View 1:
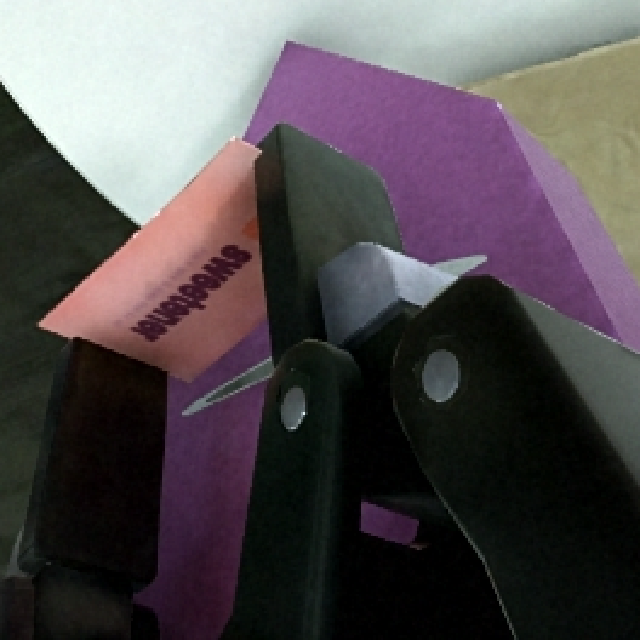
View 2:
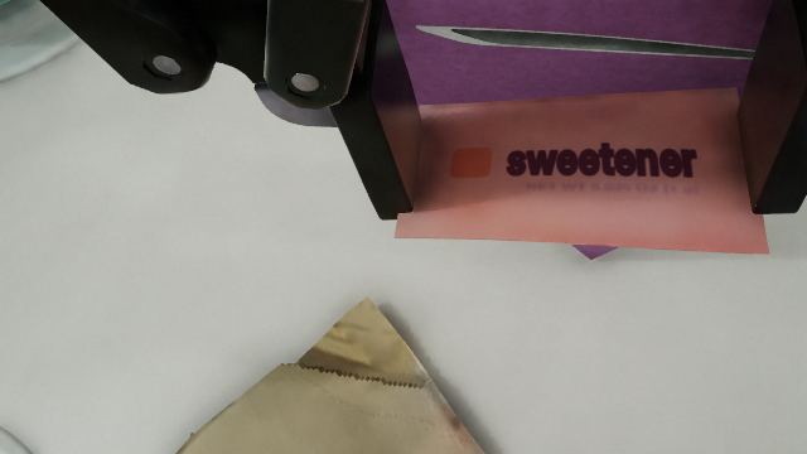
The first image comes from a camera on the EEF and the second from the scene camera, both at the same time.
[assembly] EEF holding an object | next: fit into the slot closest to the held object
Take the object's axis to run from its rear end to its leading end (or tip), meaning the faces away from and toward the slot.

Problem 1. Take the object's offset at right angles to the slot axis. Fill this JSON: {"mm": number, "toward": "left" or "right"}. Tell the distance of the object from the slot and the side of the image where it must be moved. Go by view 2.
{"mm": 4.3, "toward": "right"}
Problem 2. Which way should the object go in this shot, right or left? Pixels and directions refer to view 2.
It should go right.
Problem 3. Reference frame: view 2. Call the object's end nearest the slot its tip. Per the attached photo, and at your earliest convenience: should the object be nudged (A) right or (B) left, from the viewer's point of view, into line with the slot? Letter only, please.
A
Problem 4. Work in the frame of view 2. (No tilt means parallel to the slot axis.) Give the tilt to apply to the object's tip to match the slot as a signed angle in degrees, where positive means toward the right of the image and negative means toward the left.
+9°
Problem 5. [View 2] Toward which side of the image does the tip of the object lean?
Left
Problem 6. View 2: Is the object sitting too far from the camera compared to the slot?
No
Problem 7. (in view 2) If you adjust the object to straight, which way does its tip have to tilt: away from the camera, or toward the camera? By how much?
Toward the camera, 4 degrees
